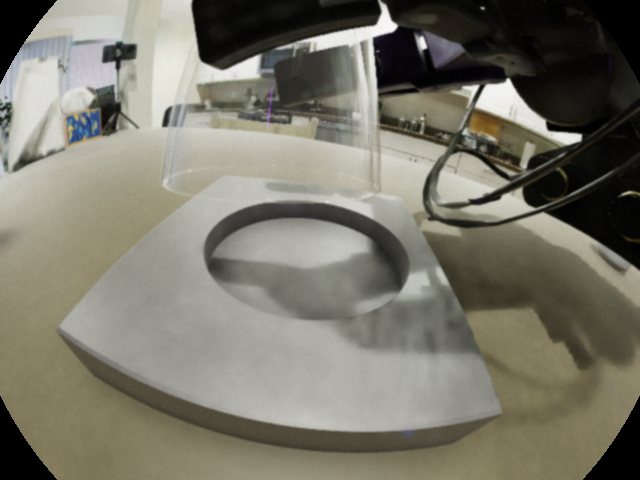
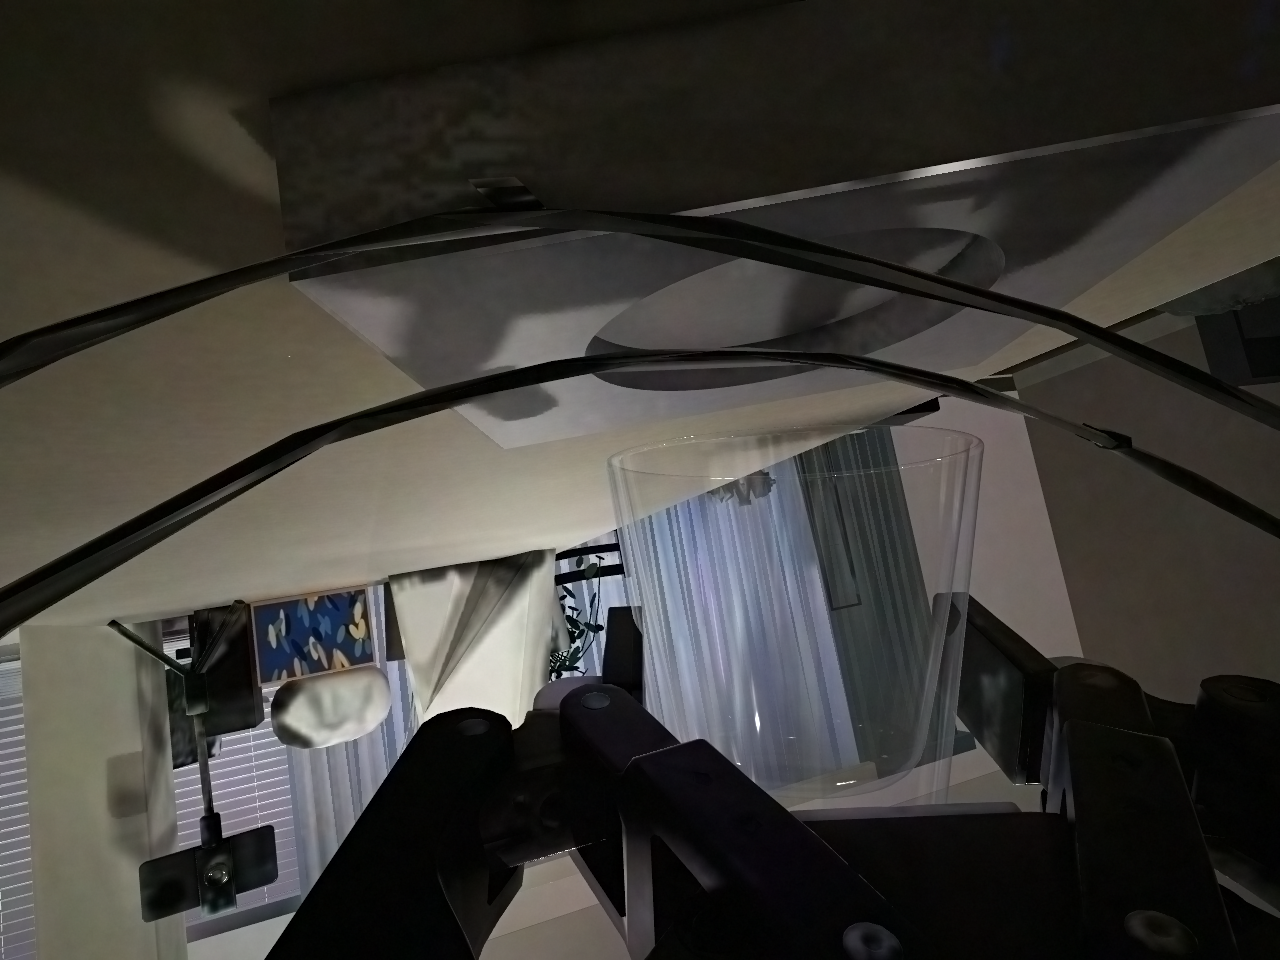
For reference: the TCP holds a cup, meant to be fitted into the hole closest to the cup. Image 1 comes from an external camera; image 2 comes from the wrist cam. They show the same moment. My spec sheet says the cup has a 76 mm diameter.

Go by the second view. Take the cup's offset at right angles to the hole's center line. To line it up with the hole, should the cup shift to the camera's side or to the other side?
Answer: the camera's side
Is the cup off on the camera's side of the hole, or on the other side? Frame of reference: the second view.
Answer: the other side
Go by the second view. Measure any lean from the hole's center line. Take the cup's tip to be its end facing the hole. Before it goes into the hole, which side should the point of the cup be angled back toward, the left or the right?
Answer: It should be angled back toward the left.
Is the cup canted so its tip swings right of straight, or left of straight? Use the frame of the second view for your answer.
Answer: Right
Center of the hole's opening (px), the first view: (308, 240)
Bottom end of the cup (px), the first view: (271, 177)
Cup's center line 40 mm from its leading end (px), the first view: (280, 66)
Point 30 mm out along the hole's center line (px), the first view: (317, 162)
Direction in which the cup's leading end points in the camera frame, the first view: [-0.10, 0.92, 0.38]
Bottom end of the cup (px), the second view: (785, 456)
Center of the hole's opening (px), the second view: (784, 329)
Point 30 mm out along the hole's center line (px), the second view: (816, 480)
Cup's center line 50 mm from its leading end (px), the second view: (796, 700)
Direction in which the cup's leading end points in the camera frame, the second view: [-0.03, -0.99, 0.11]
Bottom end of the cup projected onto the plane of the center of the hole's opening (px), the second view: (764, 355)
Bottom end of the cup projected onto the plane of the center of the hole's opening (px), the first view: (269, 232)
